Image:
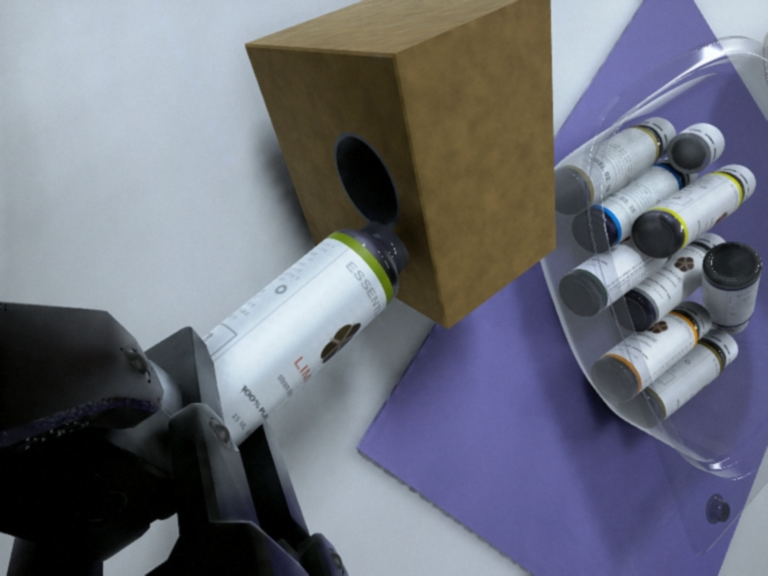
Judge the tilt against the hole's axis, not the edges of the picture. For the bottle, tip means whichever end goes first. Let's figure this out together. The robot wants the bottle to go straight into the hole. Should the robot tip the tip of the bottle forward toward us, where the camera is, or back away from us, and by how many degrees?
Forward toward us, 2 degrees.
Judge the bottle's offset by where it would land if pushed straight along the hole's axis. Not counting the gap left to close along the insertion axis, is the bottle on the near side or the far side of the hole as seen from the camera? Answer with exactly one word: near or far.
near
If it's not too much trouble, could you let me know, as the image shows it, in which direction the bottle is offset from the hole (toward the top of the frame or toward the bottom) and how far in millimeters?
Toward the bottom of the frame, 17.7 mm
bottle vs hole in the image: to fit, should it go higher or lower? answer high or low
high
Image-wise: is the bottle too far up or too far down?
Too far down
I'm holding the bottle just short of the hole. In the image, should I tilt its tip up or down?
Down
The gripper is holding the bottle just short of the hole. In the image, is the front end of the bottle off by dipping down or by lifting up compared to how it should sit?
up
